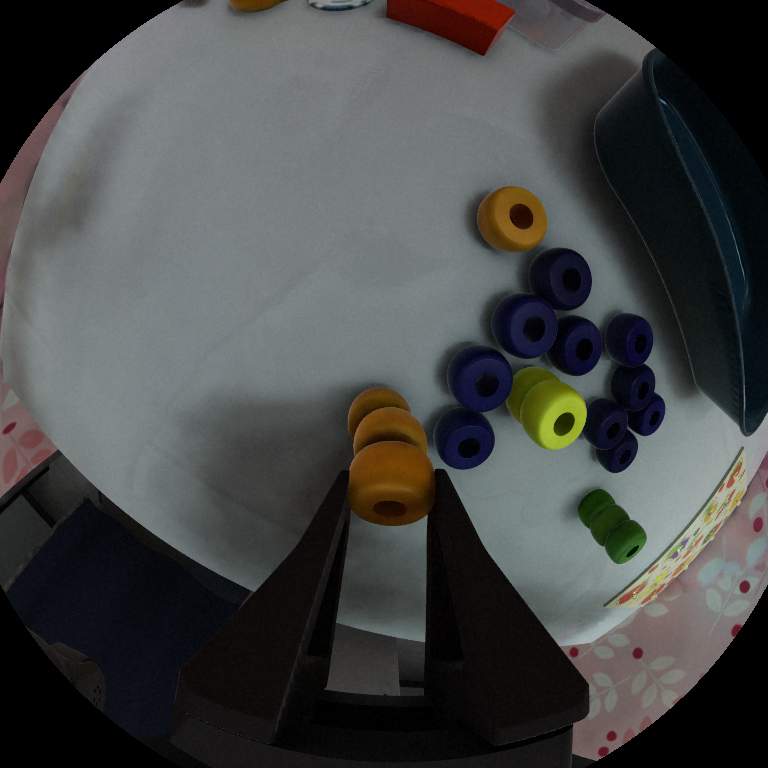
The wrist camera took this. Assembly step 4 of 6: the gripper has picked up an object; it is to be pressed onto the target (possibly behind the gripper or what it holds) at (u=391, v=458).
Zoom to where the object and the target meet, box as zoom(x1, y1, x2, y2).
zoom(330, 400, 470, 540)
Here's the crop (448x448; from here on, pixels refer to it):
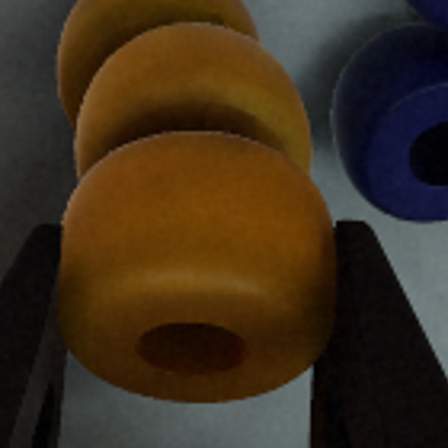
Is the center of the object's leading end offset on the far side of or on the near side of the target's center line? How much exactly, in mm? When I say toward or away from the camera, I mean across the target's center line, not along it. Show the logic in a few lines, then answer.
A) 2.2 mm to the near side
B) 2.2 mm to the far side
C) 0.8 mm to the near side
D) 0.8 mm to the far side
Leading end at [199, 202], target at [196, 187]
Gap along the axis ≈ 6.3 mm
Pushed straight on, it lands at [197, 171]
Its miss has a component of 16.0 px to the near side
Scale that way ≈ 7.26 px/mm
Offset = 16.0 / 7.26 = 2.2 mm
Answer: A
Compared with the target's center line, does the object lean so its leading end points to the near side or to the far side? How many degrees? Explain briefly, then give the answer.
Leading end at [199, 202]
10 mm back along its center line: [195, 279]
If it were straight, that would be at [204, 260]
The difference has a component of 21.2 px to the far side
At about 7.66 px/mm, that's 21.2 / 7.66 = 2.8 mm
Its tail end leans asin(2.8 / 10) = 16° that way, so its leading end points to the near side
Answer: near side, 16°
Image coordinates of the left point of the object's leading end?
[80, 201]
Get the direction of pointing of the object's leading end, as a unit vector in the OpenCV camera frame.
[0.06, -0.59, 0.80]
